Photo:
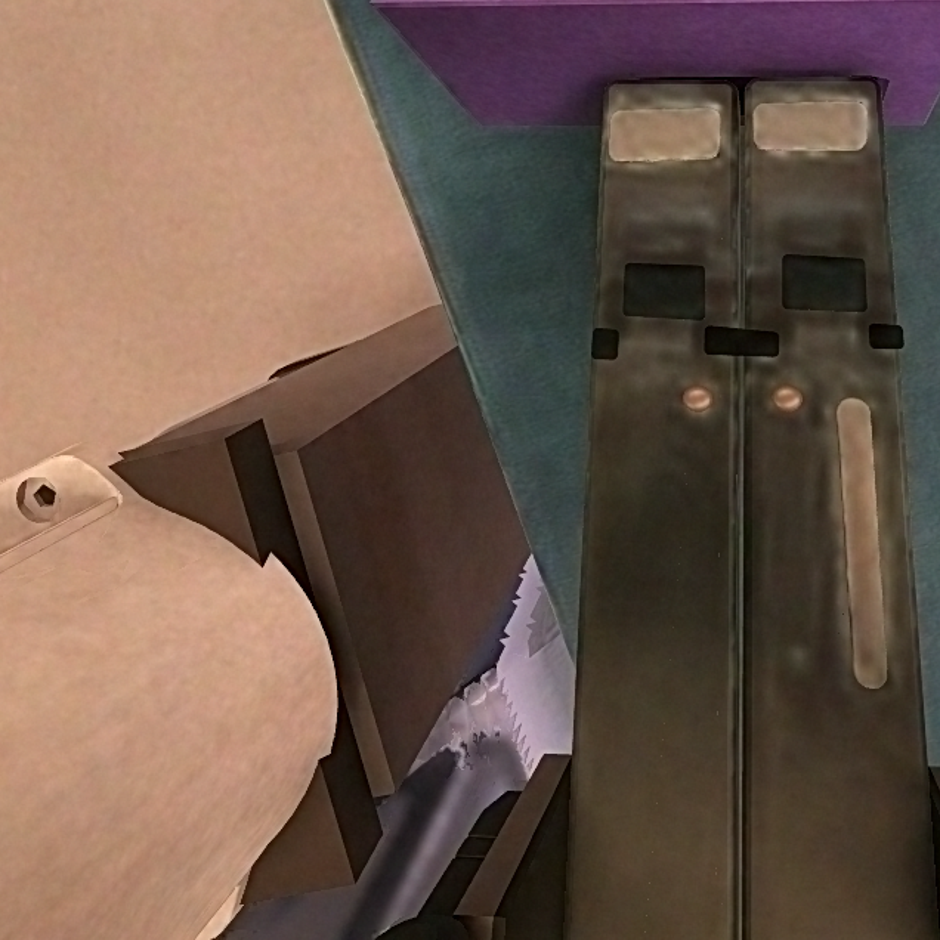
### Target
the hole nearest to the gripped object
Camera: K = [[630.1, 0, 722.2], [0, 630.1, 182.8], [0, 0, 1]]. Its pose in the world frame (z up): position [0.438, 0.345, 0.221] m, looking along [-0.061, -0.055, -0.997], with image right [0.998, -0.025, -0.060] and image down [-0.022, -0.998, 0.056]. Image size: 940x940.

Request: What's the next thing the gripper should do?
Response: Tilt the gripped object's rear end 8° to the near side, pivoting on its leading end. Shift the gripped object 3.4 mm right and 9.0 mm to the far side. Then guide it straight in.

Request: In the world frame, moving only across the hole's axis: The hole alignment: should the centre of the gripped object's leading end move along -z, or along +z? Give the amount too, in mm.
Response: -z, 8.2 mm

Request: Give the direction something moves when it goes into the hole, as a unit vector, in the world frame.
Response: [0.02, 0.90, -0.44]

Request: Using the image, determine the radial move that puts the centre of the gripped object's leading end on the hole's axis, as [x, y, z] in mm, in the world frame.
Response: [3.1, -4.0, -8.2]

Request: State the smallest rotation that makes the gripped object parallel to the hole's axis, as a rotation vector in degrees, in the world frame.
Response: [-8, 0, -1]
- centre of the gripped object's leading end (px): (741, 88)
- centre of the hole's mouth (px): (756, 97)
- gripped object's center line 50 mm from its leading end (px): (741, 324)
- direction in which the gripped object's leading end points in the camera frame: [0.01, -0.97, 0.25]
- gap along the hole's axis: 3.3 mm
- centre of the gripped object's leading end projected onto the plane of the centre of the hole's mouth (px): (741, 75)
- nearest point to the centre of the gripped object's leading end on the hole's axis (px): (756, 109)
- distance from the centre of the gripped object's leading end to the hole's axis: 9.6 mm
